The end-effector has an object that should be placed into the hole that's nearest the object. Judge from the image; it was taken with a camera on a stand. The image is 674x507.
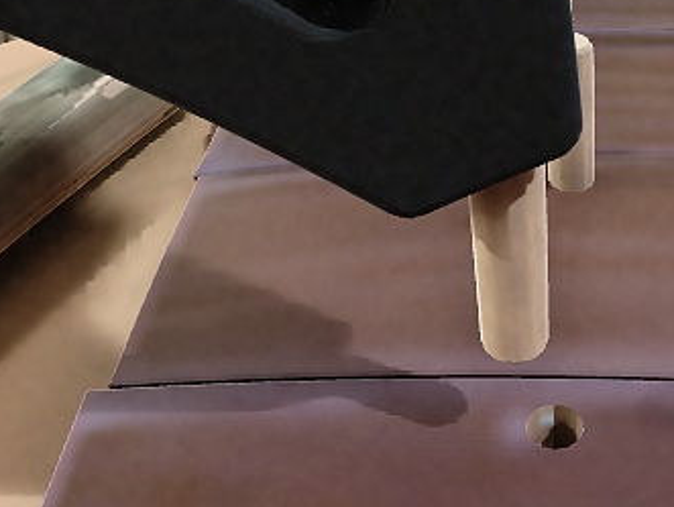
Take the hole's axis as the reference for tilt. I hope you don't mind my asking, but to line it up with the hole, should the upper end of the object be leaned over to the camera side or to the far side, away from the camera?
Camera side
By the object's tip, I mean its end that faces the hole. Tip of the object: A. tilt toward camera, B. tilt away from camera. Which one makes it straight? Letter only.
B
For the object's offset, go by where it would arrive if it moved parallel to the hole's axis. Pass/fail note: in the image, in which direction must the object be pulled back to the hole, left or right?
Right
